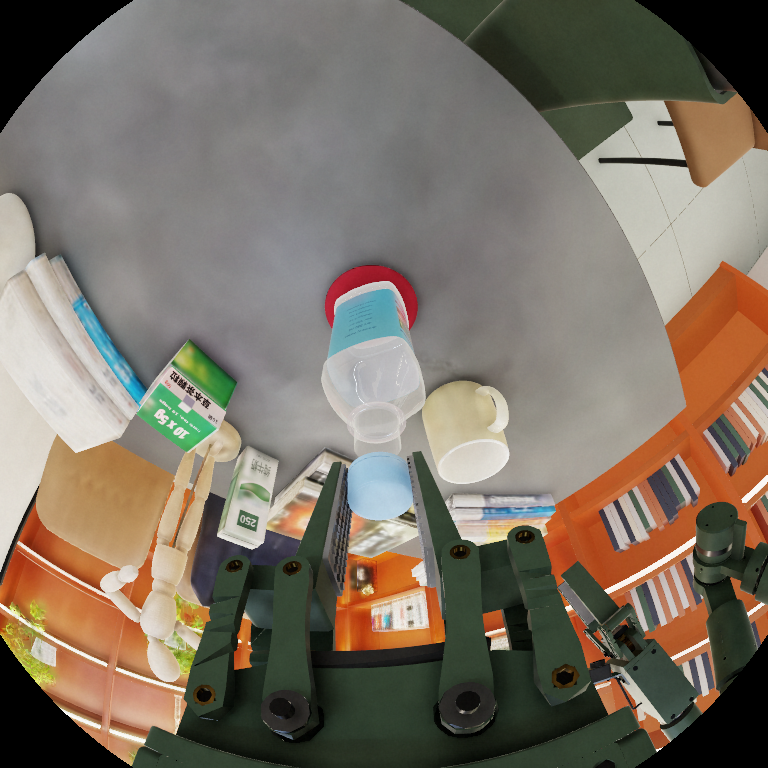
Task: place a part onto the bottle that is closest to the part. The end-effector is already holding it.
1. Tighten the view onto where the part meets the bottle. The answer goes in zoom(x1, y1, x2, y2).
zoom(310, 380, 500, 570)
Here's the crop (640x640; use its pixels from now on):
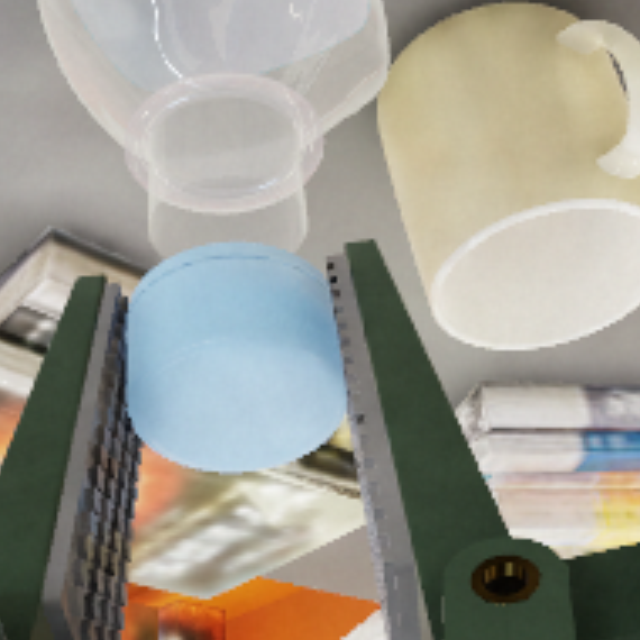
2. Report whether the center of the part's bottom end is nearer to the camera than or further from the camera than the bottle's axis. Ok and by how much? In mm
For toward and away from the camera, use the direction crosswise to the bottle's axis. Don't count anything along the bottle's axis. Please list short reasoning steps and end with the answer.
Leading end at (232, 316), bottle at (224, 150)
Gap along the axis ≈ 31.2 mm
Pushed straight on, it lands at (224, 165)
Its miss has a component of 14.6 px further from the camera
Scale that way ≈ 4.03 px/mm
Offset = 14.6 / 4.03 = 3.6 mm
Final answer: 3.6 mm further
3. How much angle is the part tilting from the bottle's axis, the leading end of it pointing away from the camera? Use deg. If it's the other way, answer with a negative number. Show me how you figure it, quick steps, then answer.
If it were straight, the part would be seen about 56° from end-on
It's seen about 46° from end-on
Its tail end leans 56 - 46 = 10° nearer to the camera, so its leading end points further from the camera
Final answer: 10
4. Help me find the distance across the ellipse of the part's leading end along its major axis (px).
209
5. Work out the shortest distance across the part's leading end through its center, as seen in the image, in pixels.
142
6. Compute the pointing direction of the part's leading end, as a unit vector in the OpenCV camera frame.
[-0.06, -0.50, 0.86]
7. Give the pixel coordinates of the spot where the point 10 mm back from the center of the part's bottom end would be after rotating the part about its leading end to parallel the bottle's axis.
(234, 372)
